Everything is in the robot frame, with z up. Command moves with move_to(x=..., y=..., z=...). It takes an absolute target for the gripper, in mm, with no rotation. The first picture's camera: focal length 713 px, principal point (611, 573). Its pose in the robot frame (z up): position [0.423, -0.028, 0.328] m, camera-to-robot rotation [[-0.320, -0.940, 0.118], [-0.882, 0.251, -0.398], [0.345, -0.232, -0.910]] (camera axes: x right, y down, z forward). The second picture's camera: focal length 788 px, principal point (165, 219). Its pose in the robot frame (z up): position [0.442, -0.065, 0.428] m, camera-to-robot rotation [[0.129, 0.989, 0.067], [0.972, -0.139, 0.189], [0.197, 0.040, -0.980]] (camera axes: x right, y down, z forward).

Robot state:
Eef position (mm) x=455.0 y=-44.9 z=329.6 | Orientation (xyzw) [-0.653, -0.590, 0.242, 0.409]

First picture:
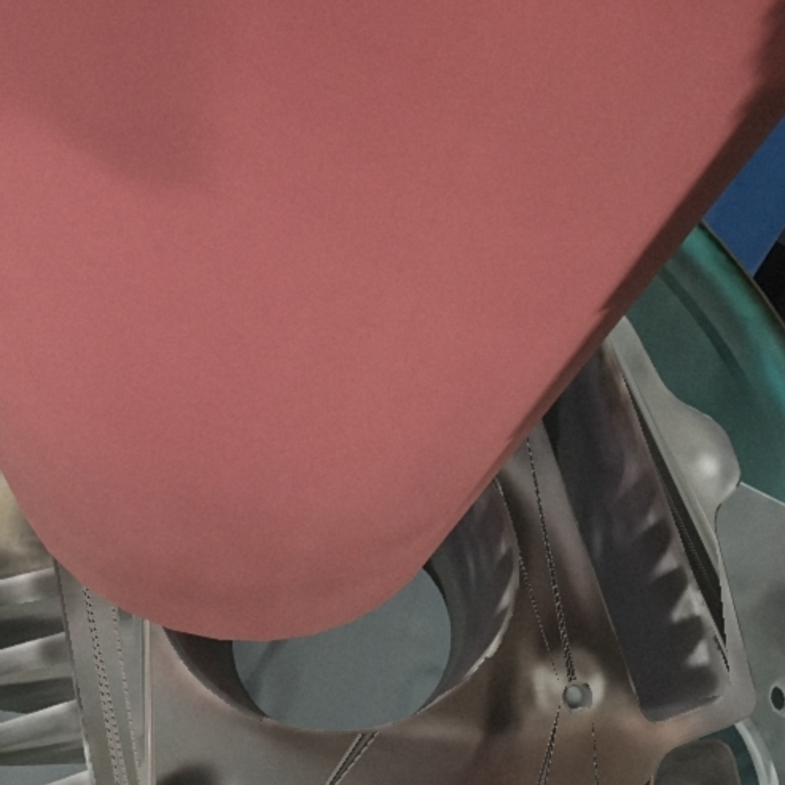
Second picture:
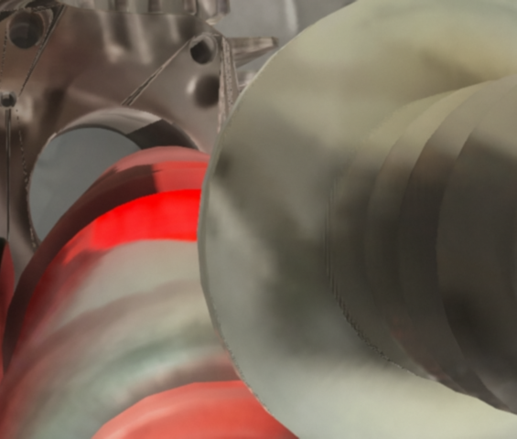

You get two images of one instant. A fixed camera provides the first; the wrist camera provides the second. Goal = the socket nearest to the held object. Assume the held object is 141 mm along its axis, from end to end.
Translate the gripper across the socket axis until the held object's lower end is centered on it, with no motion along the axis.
move_to(x=444.0, y=-52.6, z=329.6)

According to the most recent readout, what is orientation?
[-0.653, -0.590, 0.242, 0.409]
